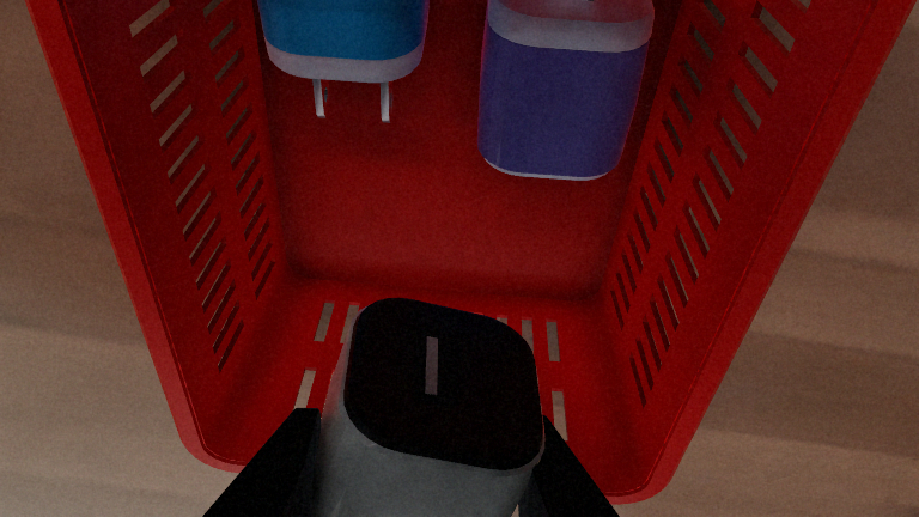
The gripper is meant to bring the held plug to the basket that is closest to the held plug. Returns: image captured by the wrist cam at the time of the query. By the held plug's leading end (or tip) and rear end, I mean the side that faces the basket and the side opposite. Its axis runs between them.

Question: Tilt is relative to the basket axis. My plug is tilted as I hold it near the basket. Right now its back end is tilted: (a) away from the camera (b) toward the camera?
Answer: b
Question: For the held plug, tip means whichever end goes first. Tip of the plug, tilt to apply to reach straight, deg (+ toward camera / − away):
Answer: 8°
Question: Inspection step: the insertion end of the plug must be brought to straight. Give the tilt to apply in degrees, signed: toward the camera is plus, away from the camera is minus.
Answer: 8°
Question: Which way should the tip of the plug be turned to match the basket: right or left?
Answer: Right
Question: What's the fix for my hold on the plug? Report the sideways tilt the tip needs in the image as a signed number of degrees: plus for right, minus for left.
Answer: 3°
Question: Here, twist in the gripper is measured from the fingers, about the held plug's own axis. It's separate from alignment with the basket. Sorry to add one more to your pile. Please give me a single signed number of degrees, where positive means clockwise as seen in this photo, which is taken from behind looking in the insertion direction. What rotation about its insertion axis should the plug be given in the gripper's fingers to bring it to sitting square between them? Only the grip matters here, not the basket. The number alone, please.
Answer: -14
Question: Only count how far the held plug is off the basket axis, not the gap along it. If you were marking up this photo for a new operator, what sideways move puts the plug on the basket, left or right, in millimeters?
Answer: Right, 1.0 mm
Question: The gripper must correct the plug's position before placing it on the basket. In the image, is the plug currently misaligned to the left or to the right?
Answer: To the left
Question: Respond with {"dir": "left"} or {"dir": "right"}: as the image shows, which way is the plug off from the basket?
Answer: {"dir": "left"}
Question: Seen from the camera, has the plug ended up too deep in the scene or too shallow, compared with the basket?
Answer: Too deep
